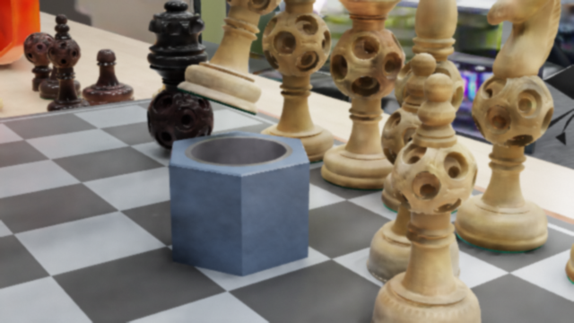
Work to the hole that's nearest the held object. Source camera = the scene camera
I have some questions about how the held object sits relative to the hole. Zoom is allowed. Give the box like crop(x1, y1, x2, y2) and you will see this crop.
crop(80, 0, 360, 280)
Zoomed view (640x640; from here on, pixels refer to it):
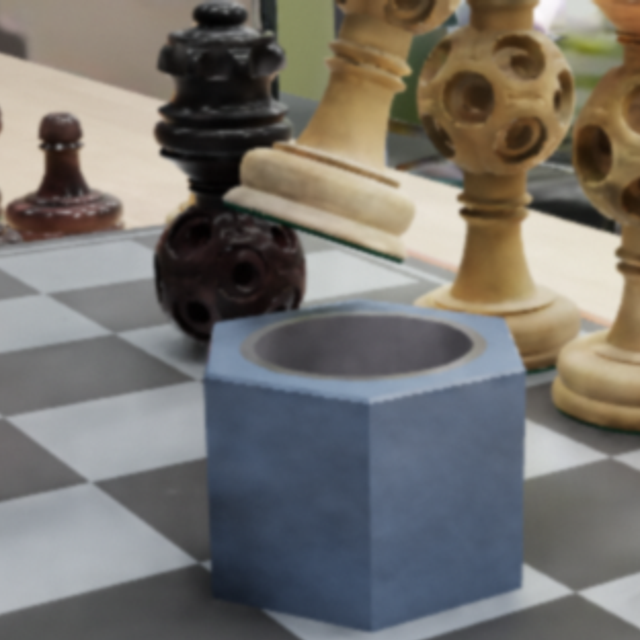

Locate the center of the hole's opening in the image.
(363, 343)

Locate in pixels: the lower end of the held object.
(312, 235)

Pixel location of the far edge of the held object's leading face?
(307, 233)

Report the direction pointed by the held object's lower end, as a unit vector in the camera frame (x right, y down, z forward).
[-0.31, 0.95, 0.04]

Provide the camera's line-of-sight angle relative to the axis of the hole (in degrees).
73 deg

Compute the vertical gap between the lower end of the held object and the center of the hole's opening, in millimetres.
12.2 mm

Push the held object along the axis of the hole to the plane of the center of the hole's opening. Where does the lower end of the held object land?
(314, 314)

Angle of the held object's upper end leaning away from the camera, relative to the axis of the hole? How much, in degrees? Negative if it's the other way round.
+13

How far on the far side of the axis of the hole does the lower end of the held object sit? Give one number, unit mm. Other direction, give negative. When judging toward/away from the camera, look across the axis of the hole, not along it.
+16.0

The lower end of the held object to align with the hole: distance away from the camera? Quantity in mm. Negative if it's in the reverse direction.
-16.0

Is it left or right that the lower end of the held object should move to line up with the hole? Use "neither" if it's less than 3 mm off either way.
right

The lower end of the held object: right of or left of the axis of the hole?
left

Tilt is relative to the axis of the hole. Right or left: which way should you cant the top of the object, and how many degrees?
Left, 19 degrees

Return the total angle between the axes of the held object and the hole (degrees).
23 deg
